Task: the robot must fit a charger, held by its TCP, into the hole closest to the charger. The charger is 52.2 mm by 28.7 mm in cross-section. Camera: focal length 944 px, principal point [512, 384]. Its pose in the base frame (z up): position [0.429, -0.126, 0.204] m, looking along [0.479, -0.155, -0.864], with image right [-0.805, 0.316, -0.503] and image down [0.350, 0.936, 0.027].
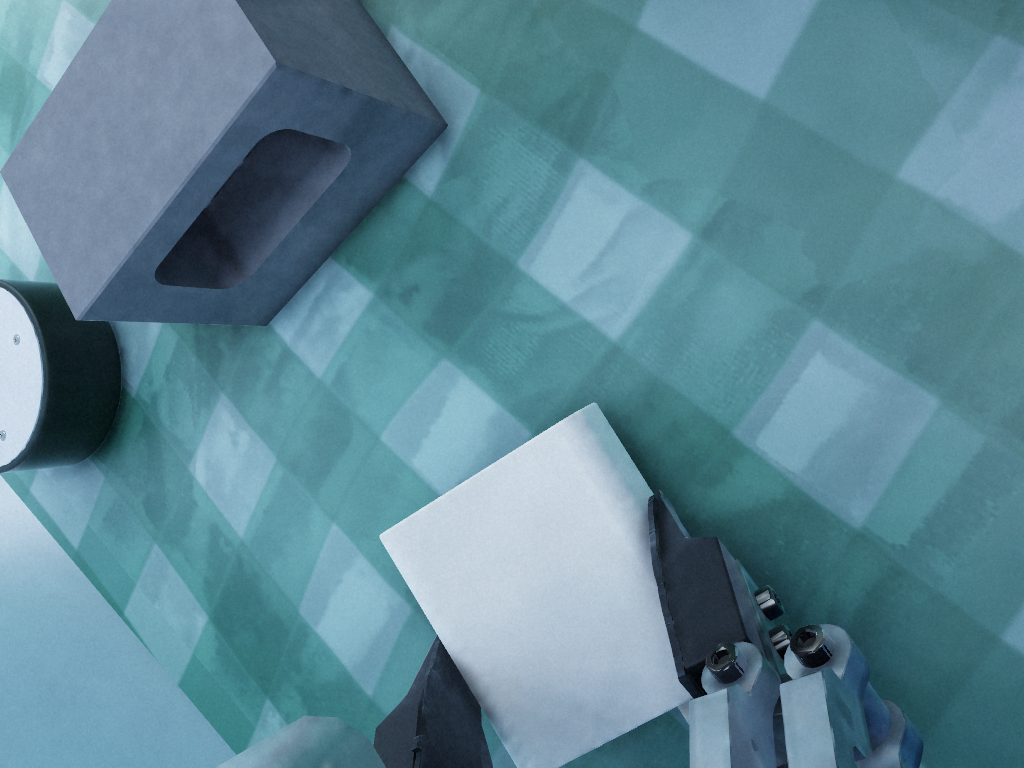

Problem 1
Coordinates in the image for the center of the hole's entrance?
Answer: [253, 215]

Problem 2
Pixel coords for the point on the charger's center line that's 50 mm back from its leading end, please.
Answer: [611, 667]

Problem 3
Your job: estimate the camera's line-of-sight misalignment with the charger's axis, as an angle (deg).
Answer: 89 degrees

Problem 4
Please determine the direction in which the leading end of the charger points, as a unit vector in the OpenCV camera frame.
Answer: [-0.53, -0.85, 0.08]

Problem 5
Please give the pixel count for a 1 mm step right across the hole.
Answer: 4.2

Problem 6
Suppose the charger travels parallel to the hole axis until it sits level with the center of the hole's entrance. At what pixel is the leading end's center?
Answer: [307, 183]

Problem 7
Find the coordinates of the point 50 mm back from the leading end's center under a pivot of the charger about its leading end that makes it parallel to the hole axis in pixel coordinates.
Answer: [617, 671]

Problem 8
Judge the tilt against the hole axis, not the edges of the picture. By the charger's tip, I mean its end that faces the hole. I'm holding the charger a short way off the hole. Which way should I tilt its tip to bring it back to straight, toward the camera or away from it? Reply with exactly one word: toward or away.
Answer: away

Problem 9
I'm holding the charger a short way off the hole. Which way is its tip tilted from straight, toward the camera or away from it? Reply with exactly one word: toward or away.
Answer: toward

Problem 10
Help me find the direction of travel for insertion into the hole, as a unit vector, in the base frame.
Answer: [0.28, -0.96, 0.00]

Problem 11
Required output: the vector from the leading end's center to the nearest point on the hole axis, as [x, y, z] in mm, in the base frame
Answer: [12.6, 3.7, 7.5]

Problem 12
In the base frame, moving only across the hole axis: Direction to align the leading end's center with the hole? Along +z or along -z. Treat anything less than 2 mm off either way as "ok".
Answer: +z

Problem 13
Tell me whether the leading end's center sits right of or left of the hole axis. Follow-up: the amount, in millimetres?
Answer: right, 15.1 mm

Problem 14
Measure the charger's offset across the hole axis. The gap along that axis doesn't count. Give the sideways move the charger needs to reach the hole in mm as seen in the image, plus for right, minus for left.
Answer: -15.1 mm

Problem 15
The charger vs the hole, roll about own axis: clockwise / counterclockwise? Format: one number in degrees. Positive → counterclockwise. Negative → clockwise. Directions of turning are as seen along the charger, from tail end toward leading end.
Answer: -11

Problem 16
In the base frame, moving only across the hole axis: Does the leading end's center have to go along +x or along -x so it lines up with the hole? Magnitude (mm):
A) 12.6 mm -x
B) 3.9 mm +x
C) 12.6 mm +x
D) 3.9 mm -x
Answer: C

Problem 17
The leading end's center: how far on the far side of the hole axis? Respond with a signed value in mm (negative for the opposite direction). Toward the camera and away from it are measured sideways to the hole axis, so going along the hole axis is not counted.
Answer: -0.6
